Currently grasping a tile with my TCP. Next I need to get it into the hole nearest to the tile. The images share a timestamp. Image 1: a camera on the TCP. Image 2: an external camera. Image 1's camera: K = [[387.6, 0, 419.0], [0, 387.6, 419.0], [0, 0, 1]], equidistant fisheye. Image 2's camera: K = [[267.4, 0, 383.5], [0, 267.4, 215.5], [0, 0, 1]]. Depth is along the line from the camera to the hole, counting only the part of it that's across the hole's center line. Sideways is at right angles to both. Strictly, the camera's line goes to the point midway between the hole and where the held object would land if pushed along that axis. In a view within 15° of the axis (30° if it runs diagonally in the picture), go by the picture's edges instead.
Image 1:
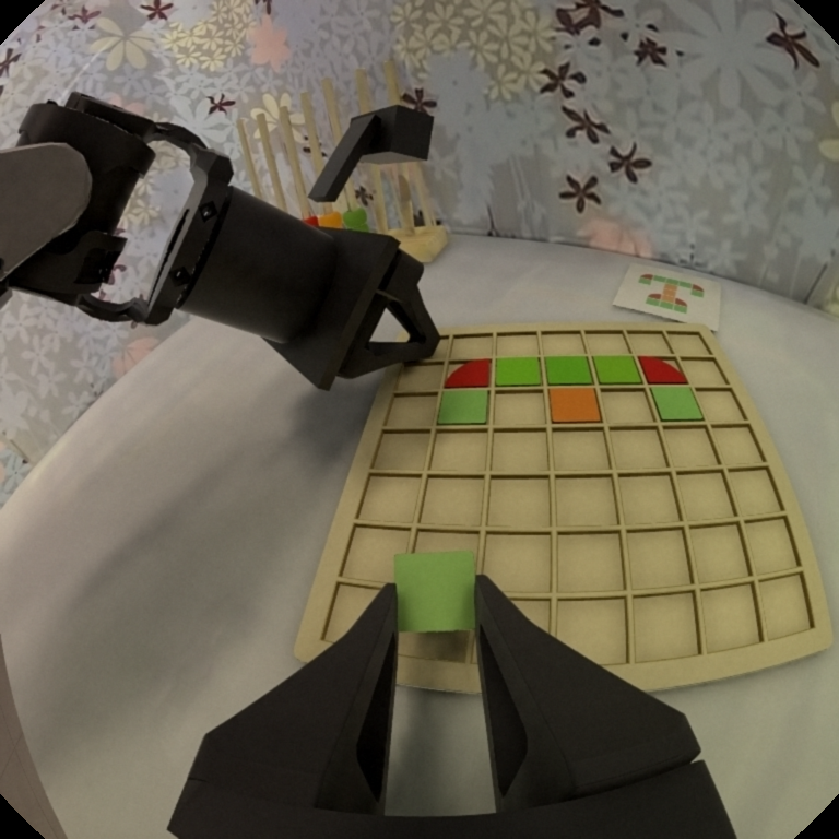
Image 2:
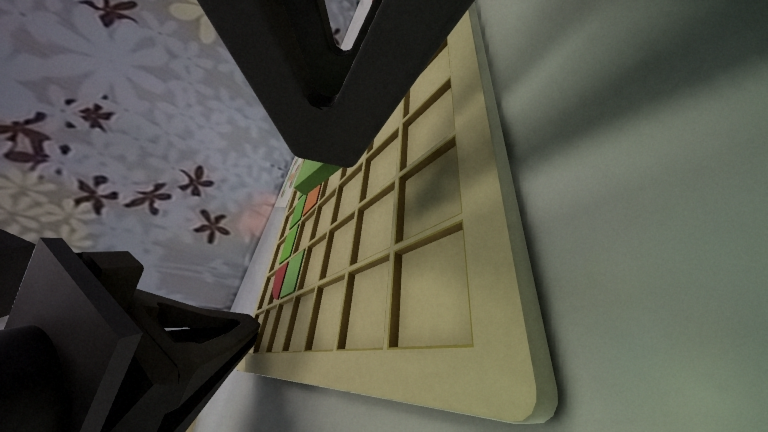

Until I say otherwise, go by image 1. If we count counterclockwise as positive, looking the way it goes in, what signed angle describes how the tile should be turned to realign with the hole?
-9°
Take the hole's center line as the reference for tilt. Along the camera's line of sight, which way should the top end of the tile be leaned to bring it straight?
Away from the camera
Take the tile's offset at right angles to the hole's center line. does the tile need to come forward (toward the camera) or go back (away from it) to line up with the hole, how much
forward, 0.8 mm
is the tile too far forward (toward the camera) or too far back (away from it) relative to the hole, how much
too far back, 0.8 mm
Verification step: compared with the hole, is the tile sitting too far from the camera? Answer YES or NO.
YES
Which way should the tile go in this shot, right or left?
It should go left.
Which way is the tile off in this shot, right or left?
It's off to the right.
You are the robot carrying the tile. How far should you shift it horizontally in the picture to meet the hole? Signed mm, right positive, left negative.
-6.6 mm
